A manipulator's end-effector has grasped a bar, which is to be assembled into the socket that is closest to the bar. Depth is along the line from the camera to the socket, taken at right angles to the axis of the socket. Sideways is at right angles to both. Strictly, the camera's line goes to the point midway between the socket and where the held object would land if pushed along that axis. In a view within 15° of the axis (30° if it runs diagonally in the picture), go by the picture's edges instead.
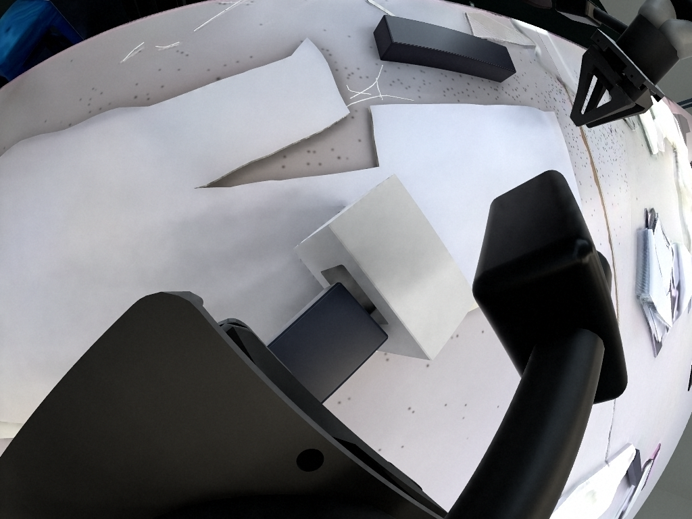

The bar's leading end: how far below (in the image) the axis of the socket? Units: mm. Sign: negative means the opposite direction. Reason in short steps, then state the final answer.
Leading end at [356, 310], socket at [352, 296]
Gap along the axis ≈ 2.4 mm
Pushed straight in, it lands at [360, 306]
Its miss has a component of 12.1 px toward the bottom of the picture
Scale that way ≈ 2.09 px/mm
Offset = 12.1 / 2.09 = 5.8 mm
=> +5.8

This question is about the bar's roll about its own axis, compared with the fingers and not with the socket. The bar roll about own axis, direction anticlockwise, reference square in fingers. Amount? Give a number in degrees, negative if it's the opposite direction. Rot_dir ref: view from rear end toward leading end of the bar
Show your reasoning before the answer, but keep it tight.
Across its leading end, its midline runs from [332, 283] to [379, 335]
Square in the fingers, that would run from [334, 283] to [377, 335]
So it's rolled about 8° anticlockwise
=> +8

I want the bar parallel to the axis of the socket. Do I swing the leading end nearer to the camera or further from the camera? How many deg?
7° further

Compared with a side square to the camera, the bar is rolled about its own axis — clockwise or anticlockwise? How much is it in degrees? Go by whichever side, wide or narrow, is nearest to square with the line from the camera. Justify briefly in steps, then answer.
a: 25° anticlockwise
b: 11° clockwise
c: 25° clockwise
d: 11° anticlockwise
Across its leading end, its midline runs from [332, 283] to [379, 335]
Square to the camera, that would run from [331, 284] to [381, 335]
So it's rolled about 11° clockwise
=> b

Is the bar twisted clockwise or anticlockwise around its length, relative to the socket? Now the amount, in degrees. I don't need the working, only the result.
8° anticlockwise

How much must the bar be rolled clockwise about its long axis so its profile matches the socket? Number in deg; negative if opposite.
+8

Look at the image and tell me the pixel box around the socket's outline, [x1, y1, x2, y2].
[319, 263, 389, 324]

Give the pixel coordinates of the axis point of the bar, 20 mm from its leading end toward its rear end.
[326, 339]

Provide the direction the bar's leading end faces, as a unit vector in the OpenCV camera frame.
[0.71, -0.63, 0.32]

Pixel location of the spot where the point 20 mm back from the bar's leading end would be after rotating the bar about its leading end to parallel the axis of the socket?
[327, 338]
